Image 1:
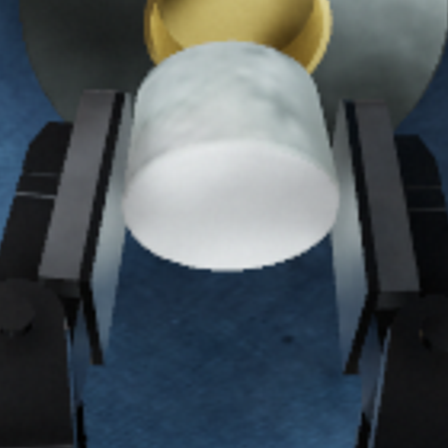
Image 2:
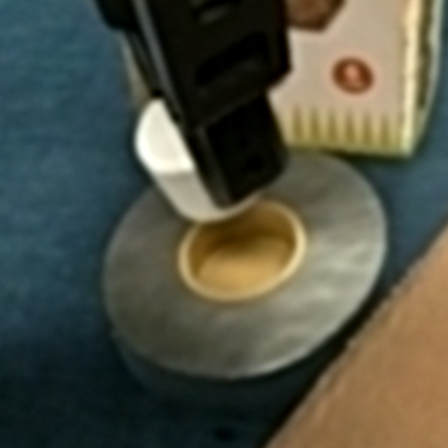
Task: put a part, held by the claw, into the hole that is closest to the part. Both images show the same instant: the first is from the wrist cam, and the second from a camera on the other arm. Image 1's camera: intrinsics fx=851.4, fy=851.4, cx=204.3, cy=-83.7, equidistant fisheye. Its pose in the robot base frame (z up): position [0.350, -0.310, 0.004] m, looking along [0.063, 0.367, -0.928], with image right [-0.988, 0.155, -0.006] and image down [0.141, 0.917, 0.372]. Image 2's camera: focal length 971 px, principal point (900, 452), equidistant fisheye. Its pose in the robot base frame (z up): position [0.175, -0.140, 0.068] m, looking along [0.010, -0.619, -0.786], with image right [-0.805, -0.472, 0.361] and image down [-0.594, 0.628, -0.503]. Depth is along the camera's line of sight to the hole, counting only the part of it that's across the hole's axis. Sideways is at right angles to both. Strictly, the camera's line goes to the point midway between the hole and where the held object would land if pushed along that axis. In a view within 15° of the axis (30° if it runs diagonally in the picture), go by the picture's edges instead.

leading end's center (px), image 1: (227, 104)
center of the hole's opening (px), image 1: (237, 27)
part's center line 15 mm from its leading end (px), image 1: (230, 173)
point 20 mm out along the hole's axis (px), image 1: (240, 82)
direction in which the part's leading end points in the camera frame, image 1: [-0.01, -0.57, 0.82]
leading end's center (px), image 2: (223, 172)
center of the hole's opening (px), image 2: (241, 247)
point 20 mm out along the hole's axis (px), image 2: (230, 197)
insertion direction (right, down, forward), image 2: [-0.36, 0.50, 0.79]
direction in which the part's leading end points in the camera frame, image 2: [-0.23, 0.36, 0.90]
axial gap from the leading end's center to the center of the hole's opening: 2.71 cm
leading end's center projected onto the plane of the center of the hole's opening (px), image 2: (237, 242)
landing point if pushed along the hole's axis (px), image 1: (224, 27)
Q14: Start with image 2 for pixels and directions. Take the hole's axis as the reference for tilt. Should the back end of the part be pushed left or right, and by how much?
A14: Right, 12°
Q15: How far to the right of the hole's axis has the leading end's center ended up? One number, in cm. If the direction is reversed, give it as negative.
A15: -0.07
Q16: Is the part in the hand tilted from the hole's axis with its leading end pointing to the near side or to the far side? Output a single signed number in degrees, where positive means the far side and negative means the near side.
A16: 5
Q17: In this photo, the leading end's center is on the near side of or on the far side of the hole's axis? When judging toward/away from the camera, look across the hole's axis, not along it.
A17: far side
